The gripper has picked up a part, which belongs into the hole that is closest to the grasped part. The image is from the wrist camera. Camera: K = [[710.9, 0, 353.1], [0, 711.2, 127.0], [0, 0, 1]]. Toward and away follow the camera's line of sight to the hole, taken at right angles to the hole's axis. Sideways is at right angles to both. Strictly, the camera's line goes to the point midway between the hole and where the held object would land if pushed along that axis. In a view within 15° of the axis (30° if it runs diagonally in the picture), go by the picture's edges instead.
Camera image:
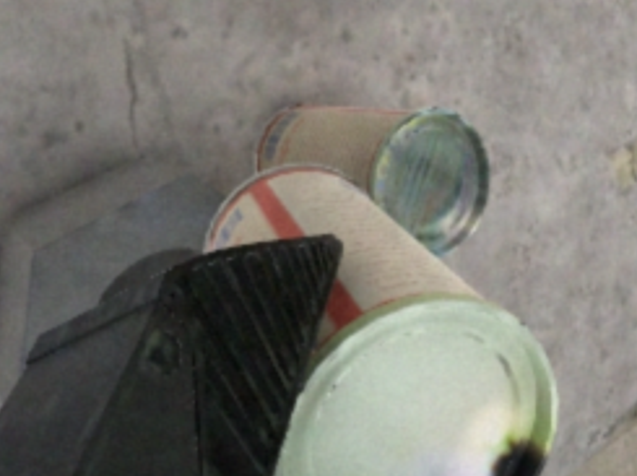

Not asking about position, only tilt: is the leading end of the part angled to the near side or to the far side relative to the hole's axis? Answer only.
far side

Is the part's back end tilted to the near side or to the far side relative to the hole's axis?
near side

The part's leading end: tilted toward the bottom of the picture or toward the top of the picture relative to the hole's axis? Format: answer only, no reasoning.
up

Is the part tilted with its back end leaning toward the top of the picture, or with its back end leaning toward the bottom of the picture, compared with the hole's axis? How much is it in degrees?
down, 16°
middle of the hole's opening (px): (173, 330)
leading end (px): (295, 250)
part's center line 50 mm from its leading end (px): (352, 335)
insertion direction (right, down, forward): [-0.56, -0.05, 0.83]
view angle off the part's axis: 26°
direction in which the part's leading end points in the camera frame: [-0.32, -0.20, 0.93]
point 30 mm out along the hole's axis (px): (209, 361)
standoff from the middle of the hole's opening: 44 mm
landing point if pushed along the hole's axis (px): (230, 224)
